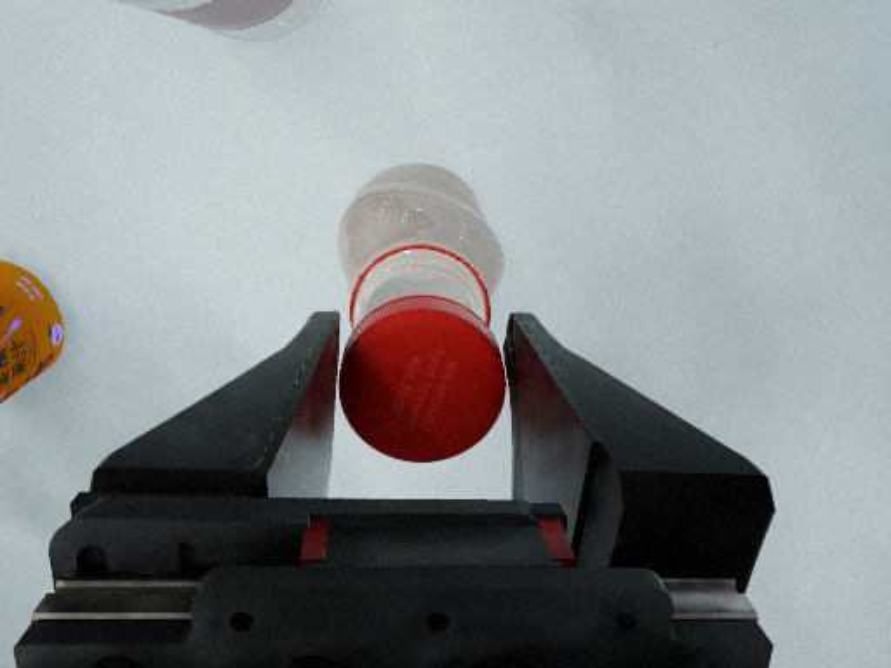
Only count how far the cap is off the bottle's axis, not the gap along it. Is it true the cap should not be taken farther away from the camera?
Yes
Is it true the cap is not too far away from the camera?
No
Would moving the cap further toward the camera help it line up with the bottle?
Yes
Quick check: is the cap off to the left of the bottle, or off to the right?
It's off to the right.
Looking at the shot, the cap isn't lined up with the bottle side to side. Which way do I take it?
Left
